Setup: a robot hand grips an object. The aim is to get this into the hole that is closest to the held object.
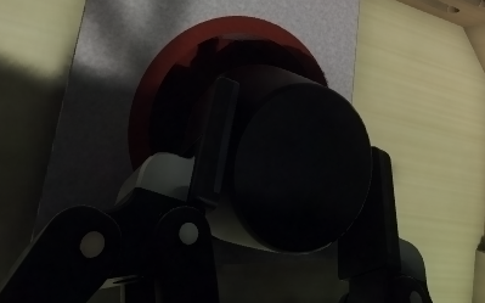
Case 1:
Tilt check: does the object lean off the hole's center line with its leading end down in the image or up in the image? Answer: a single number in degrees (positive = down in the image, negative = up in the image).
0

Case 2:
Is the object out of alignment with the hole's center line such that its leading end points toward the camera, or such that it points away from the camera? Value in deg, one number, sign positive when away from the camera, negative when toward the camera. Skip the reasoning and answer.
+1

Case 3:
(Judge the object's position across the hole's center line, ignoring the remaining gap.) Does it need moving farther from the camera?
No.

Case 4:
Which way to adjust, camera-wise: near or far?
Near.

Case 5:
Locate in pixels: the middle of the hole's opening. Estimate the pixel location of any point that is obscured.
(242, 123)

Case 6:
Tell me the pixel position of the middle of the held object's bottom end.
(257, 150)

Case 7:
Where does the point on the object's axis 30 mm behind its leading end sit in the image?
(295, 162)

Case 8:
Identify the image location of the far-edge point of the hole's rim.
(317, 142)

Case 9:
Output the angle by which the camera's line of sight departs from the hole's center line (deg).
22°

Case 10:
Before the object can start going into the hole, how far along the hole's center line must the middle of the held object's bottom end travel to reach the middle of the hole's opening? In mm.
1.8 mm

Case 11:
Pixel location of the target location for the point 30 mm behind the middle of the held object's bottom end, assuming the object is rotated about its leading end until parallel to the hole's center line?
(297, 162)

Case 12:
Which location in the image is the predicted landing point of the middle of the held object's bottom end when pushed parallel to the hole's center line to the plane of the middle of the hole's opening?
(255, 149)

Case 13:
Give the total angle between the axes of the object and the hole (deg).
1°
